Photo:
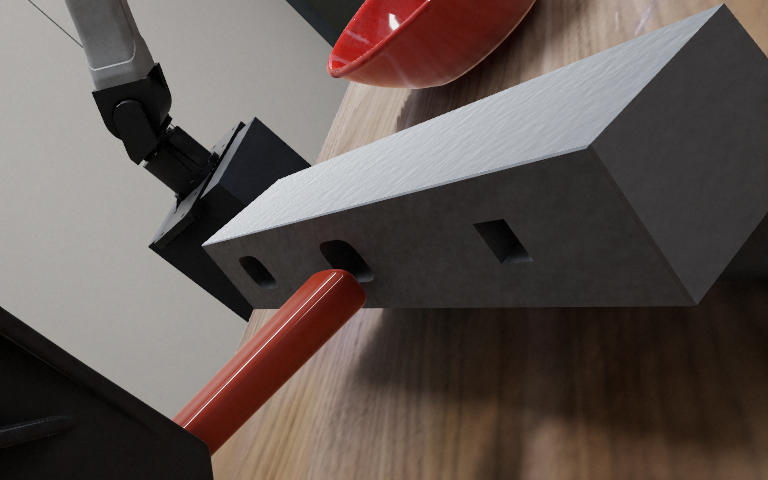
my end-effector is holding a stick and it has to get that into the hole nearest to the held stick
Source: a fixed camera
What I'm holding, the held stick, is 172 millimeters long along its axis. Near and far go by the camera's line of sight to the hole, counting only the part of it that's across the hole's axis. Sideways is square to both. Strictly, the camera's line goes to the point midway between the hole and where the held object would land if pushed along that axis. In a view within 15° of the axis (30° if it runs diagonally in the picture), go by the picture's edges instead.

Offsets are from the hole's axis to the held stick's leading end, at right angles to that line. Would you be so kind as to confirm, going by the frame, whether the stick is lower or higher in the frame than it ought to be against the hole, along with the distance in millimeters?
Lower, 4.0 mm

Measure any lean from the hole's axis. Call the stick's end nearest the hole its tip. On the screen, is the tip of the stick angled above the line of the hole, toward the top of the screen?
Yes

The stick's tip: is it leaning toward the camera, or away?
away

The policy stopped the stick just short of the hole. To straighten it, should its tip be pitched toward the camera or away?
Its tip should be pitched toward the camera.
